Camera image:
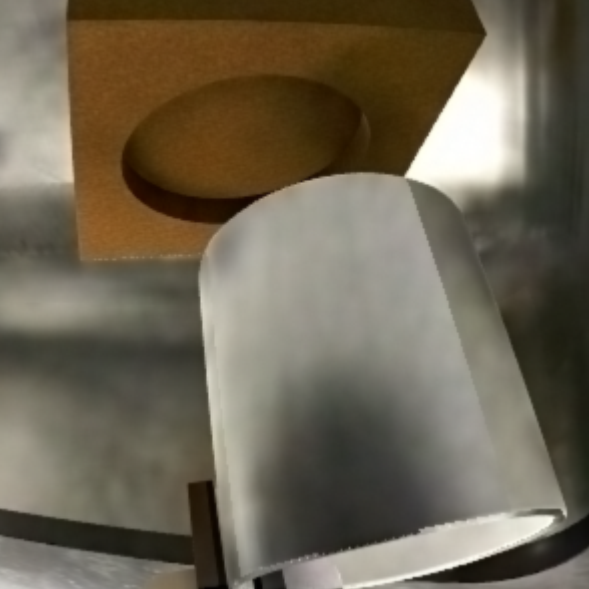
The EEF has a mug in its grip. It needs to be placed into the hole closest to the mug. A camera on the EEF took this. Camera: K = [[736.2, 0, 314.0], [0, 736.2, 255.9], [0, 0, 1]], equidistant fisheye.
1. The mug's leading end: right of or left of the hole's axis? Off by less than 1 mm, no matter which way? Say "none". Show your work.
Leading end at [332, 252], hole at [247, 159]
Gap along the axis ≈ 37.7 mm
Pushed straight in, it lands at [308, 145]
Its miss has a component of 63.2 px right
Scale that way ≈ 3.22 px/mm
Offset = 63.2 / 3.22 = 19.6 mm
Answer: right

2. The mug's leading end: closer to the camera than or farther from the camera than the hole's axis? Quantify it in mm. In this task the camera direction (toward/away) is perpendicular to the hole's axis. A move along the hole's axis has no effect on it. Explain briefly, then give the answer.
Leading end at [332, 252], hole at [247, 159]
Gap along the axis ≈ 37.7 mm
Pushed straight in, it lands at [308, 145]
Its miss has a component of 0.9 px closer to the camera
Scale that way ≈ 1.83 px/mm
Offset = 0.9 / 1.83 = 0.5 mm
Answer: closer, 0.5 mm

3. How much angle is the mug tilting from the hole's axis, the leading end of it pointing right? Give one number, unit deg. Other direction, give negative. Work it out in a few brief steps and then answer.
Leading end at [332, 252]
50 mm back along its center line: [368, 415]
If it were straight, that would be at [369, 420]
The difference has a component of 1.0 px left
At about 3.88 px/mm, that's 1.0 / 3.88 = 0.3 mm
Its rear end leans asin(0.3 / 50) = 0° that way
Answer: 0

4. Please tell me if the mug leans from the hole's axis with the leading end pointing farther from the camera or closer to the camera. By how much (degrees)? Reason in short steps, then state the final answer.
If it were straight, the mug would be seen about 64° from end-on
It's seen about 58° from end-on
Its rear end leans 64 - 58 = 6° closer to the camera, so its leading end points farther from the camera
Answer: farther, 6 degrees

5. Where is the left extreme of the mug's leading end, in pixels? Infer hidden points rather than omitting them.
[206, 276]

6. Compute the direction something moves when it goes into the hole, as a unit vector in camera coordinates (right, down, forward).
[-0.18, -0.88, 0.44]

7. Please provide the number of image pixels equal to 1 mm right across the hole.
3.2

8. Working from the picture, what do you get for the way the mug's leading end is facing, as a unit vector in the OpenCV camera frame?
[-0.17, -0.83, 0.52]
